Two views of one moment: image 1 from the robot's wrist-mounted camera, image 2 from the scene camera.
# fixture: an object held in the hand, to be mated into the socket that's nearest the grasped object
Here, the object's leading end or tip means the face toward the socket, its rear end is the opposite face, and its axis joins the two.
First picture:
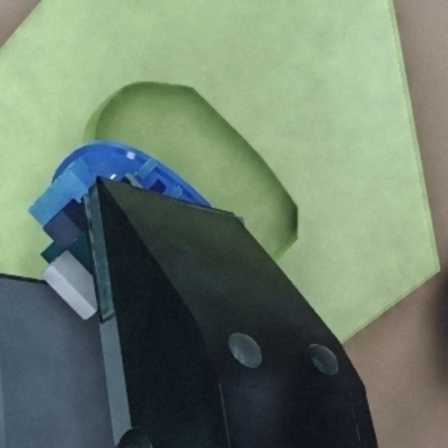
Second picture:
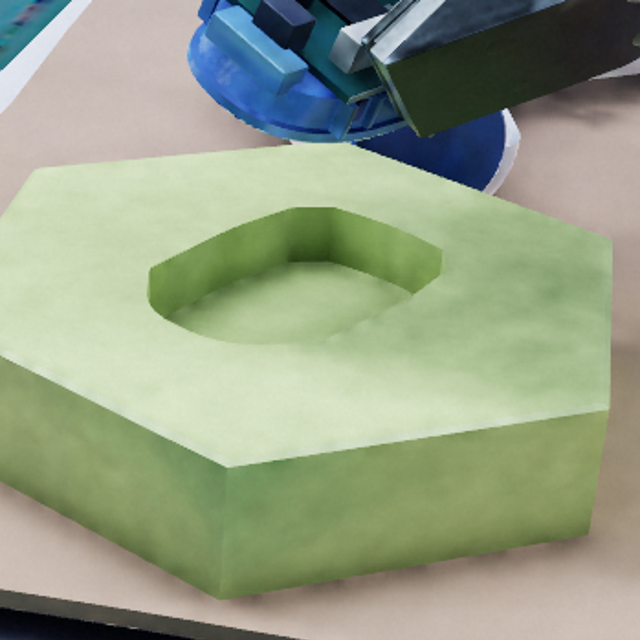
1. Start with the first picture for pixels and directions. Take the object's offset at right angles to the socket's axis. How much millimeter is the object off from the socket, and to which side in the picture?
3 mm to the right
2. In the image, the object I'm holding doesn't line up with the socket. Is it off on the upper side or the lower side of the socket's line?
lower
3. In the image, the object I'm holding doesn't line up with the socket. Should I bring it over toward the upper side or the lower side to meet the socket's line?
upper
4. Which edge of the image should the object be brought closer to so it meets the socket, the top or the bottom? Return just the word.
top
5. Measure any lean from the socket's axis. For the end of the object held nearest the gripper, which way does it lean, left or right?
left
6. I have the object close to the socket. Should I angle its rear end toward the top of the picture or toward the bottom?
Top
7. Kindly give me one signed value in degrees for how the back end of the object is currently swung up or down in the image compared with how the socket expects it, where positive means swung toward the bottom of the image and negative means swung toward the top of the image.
+15°
